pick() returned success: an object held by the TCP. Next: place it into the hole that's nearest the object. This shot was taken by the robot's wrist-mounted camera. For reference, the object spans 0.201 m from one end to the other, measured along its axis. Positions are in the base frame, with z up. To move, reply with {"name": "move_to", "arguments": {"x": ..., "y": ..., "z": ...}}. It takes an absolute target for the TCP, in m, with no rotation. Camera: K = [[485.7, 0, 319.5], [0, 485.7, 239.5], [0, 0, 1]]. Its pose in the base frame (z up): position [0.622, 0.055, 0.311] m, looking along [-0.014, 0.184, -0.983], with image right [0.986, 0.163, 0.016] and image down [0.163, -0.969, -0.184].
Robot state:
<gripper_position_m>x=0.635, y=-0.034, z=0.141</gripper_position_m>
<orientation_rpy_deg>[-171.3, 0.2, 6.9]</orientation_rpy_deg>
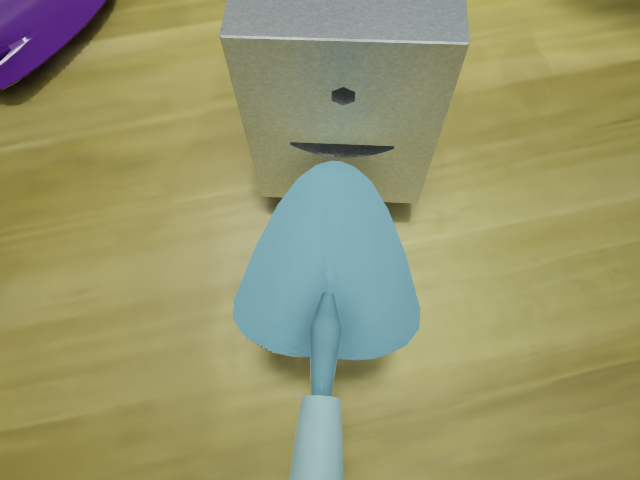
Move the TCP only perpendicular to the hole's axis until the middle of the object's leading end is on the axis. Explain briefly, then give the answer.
Now at x=0.635, y=-0.034, z=0.141
Move by x=0.003, y=0.000, z=-0.002
x: 0.635 + 0.003 = 0.638
y: -0.034 + 0.000 = -0.034
z: 0.141 - 0.002 = 0.139
So: {"name": "move_to", "arguments": {"x": 0.638, "y": -0.034, "z": 0.139}}
